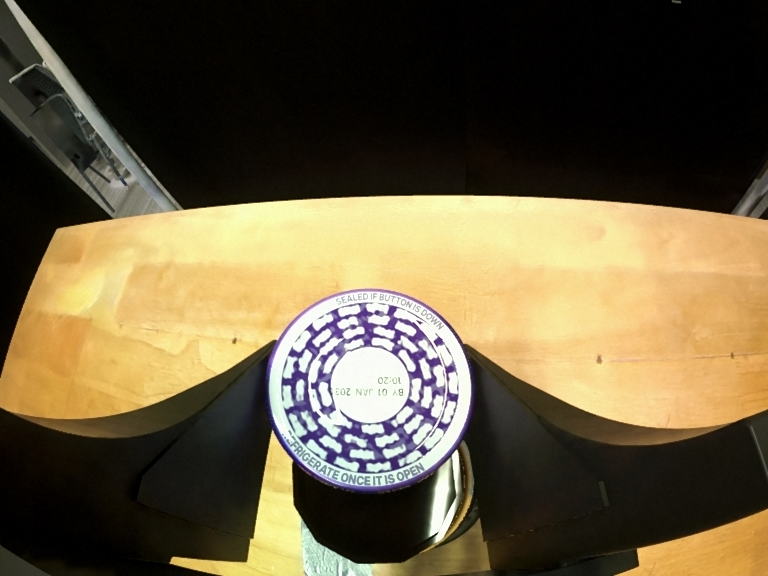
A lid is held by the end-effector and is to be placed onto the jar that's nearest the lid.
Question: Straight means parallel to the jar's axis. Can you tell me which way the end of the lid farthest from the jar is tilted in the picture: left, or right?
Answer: Right
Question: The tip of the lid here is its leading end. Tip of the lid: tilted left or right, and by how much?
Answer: Left by 13°
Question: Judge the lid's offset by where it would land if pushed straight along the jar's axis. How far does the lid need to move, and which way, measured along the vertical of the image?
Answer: 30 mm toward the bottom
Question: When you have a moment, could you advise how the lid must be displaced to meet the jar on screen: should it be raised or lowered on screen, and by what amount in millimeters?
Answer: Lowered, 30 mm
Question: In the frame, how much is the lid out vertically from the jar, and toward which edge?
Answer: 30 mm, toward the top edge
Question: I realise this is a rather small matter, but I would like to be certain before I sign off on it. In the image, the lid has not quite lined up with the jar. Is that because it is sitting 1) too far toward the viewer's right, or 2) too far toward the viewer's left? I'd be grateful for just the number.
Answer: 1
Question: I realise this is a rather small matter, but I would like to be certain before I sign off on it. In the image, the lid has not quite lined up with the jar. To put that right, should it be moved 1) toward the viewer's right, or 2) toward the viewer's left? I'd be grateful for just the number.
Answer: 2
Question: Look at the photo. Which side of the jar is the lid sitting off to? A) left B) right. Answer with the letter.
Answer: B
